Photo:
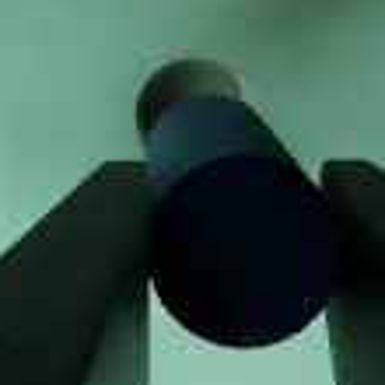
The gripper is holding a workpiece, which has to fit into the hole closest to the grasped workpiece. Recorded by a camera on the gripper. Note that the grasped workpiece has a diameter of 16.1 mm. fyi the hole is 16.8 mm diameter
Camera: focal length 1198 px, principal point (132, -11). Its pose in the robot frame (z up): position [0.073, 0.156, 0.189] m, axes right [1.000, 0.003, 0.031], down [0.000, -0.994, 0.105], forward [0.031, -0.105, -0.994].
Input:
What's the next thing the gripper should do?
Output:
Tilt the workpiece's back end 2° right and 5° down in the image, pivoting on its leading end. Then push it straight in.

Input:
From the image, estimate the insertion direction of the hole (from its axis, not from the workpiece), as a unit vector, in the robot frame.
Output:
[0.00, 0.00, -1.00]

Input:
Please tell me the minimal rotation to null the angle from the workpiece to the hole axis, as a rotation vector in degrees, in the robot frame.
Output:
[5, 2, 0]

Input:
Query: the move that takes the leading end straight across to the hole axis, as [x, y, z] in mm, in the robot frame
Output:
[0.2, 0.1, 0.0]

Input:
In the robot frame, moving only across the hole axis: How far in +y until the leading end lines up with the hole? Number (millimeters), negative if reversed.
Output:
0

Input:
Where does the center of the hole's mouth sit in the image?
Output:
(195, 115)

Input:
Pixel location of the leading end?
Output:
(210, 158)

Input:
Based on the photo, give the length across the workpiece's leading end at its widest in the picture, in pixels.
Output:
131 px

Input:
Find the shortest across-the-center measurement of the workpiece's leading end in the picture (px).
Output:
129 px

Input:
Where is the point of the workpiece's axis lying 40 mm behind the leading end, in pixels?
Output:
(236, 229)

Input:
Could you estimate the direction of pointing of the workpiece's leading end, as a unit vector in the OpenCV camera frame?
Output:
[0.01, -0.02, 1.00]

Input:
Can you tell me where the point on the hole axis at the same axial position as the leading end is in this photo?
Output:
(211, 157)

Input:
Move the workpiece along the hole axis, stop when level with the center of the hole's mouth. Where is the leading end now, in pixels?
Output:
(193, 116)

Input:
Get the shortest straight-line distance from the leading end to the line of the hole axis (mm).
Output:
0 mm
